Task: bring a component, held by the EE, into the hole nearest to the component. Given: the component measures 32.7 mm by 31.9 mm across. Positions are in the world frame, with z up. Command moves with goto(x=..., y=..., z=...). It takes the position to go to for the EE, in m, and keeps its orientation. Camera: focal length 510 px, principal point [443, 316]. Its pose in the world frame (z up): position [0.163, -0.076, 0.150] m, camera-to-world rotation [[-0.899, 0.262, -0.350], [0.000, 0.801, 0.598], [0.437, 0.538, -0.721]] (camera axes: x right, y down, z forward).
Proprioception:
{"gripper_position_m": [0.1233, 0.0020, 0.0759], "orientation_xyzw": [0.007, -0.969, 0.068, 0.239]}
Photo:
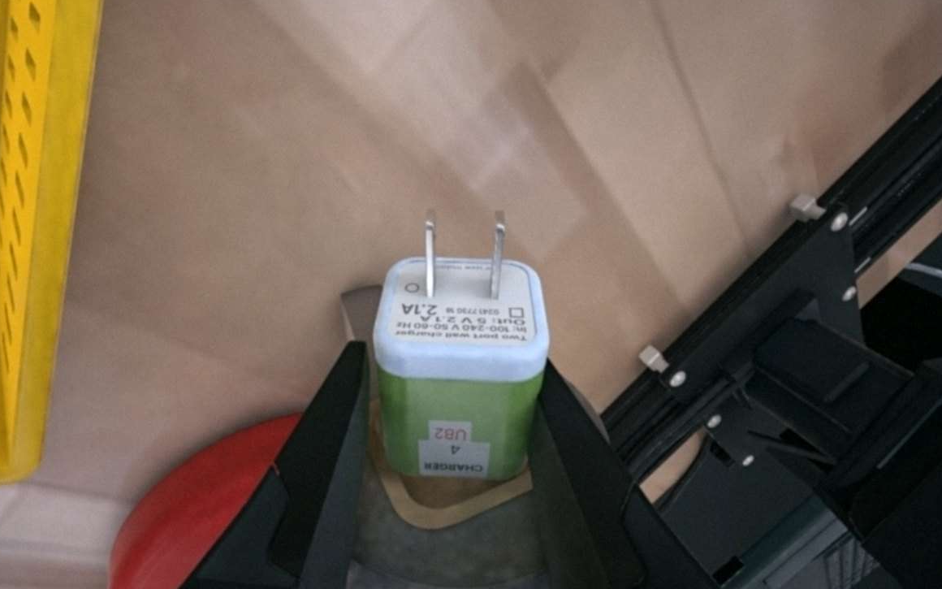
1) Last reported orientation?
[0.007, -0.969, 0.068, 0.239]

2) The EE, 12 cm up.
goto(x=0.1233, y=0.0020, z=0.1959)

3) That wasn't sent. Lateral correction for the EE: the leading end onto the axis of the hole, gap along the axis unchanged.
goto(x=0.1234, y=0.0020, z=0.0758)
